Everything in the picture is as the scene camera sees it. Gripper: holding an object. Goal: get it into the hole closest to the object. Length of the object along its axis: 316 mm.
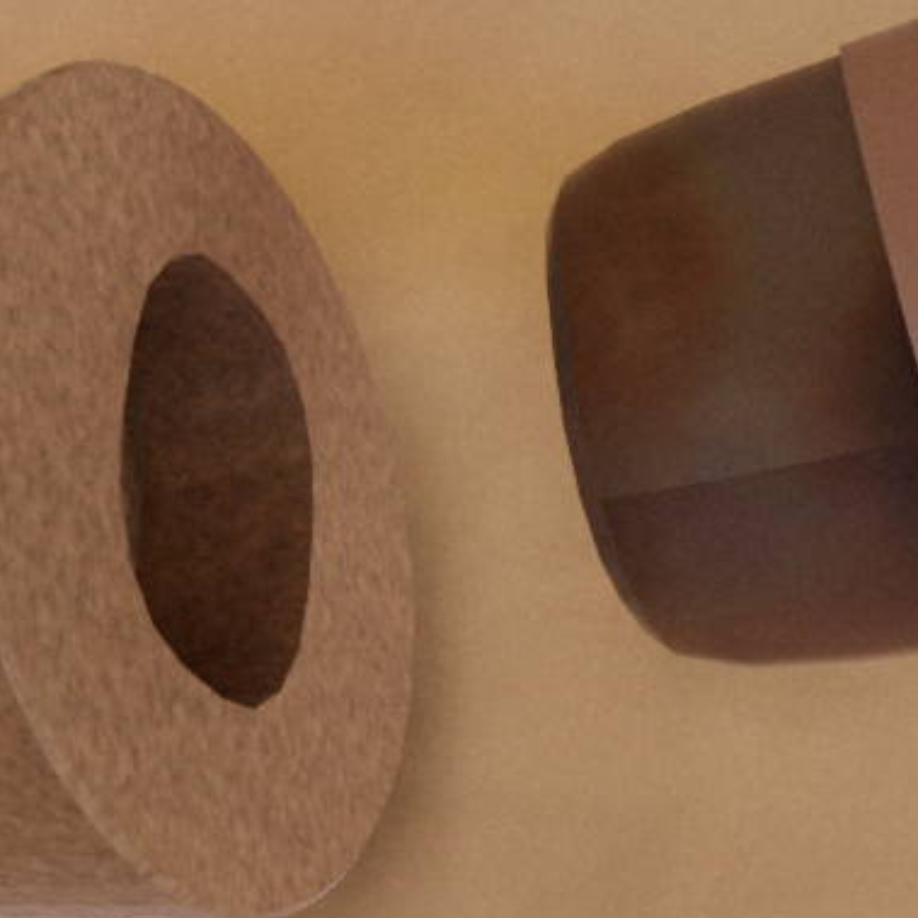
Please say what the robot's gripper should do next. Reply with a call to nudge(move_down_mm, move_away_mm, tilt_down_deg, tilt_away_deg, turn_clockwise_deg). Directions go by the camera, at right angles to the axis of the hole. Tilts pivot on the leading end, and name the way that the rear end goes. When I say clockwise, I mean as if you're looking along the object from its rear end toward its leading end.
nudge(-1.5, 4.2, 2, -3, 0)
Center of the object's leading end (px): (607, 413)
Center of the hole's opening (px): (225, 472)
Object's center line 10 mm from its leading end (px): (815, 362)
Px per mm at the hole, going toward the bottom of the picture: 14.1
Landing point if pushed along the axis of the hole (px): (202, 500)
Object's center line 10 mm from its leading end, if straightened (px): (815, 368)
